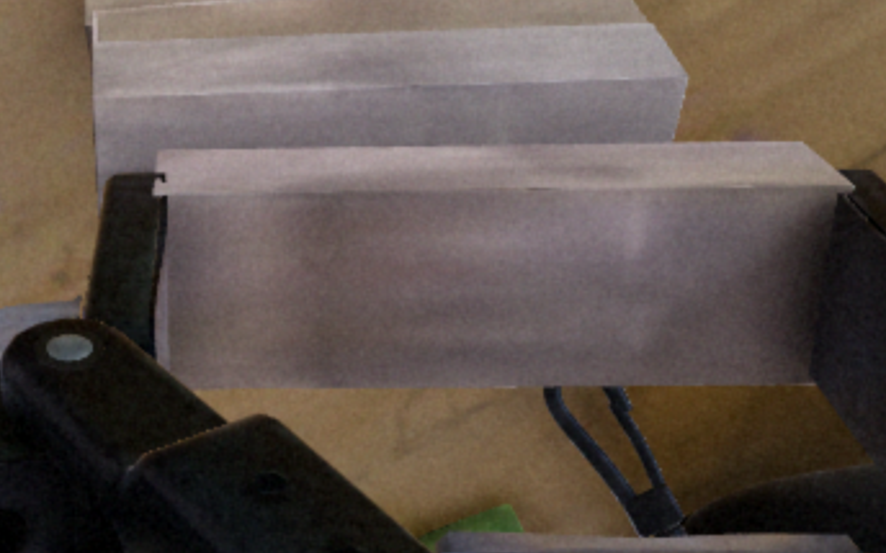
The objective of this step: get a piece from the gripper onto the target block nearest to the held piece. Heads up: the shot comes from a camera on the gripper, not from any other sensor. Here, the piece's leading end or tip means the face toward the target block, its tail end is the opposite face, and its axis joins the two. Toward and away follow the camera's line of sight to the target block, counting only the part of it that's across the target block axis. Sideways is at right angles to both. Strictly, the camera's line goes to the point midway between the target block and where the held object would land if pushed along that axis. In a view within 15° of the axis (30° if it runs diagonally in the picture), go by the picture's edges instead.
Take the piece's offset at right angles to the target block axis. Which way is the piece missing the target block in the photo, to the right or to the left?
It's missing it to the right.

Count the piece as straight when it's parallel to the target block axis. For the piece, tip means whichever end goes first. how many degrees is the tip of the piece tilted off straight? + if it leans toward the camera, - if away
-14°

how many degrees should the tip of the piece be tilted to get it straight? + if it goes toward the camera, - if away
+14°
